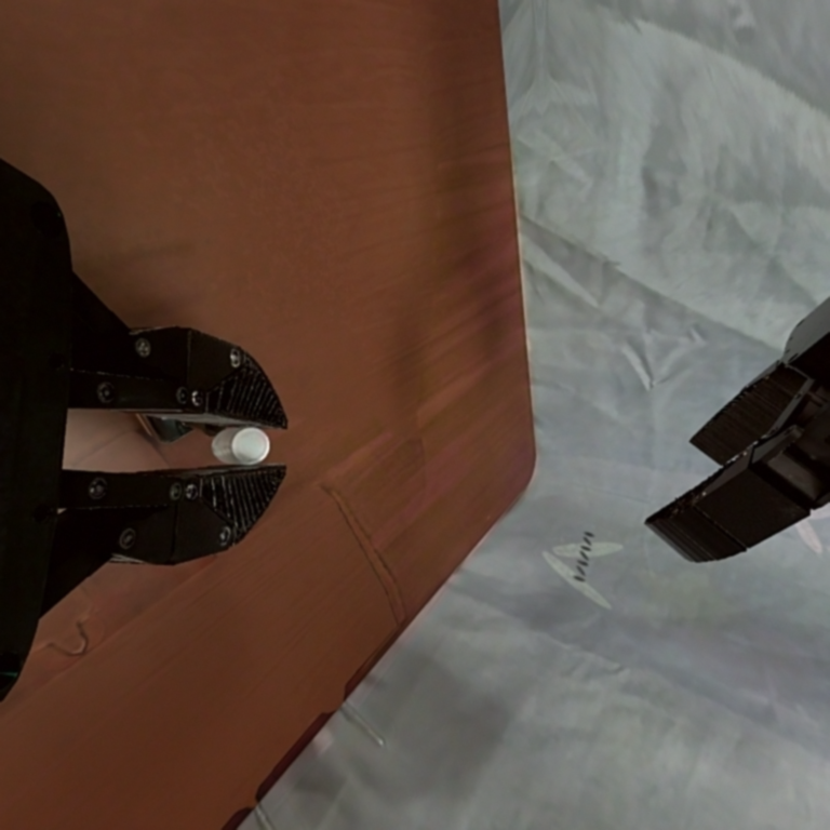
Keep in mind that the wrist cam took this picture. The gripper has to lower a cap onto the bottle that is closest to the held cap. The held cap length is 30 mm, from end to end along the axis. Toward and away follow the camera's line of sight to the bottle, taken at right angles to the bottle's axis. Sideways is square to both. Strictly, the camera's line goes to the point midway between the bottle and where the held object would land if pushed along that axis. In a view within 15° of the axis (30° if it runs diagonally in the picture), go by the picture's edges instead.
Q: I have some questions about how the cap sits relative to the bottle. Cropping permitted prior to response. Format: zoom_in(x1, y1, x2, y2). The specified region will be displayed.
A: zoom_in(180, 400, 290, 510)
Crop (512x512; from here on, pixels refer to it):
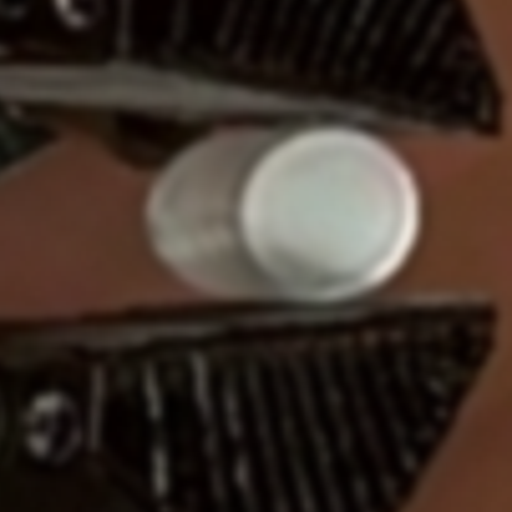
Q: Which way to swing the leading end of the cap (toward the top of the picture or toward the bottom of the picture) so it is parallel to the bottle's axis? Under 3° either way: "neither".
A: up
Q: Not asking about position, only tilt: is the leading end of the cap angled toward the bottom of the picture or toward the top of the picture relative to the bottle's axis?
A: down
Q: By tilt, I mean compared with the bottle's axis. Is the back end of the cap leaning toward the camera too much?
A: Yes
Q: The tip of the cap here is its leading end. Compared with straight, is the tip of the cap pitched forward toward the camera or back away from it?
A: The tip is pitched back away from the camera.
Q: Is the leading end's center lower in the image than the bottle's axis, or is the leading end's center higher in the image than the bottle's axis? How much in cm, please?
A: lower, 0.6 cm
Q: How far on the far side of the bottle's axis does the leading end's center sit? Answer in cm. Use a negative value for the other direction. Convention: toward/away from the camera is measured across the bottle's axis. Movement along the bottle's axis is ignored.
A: 0.4
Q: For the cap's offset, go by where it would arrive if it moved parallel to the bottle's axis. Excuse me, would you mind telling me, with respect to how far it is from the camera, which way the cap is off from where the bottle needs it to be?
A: Too far from the camera
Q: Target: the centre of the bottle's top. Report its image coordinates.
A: (158, 116)
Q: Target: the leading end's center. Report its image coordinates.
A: (236, 214)
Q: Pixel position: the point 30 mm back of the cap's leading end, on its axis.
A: (329, 212)
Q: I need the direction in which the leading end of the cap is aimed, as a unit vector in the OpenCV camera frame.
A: [-0.61, 0.06, 0.79]
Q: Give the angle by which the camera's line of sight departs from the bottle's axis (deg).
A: 26°
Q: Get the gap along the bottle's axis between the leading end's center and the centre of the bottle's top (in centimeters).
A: 1.6 cm
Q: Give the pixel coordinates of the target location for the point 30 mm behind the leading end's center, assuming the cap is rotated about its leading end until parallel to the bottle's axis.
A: (392, 289)
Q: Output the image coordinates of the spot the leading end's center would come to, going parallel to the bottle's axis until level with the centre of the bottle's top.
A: (166, 180)
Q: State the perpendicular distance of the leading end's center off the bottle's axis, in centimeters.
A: 0.7 cm
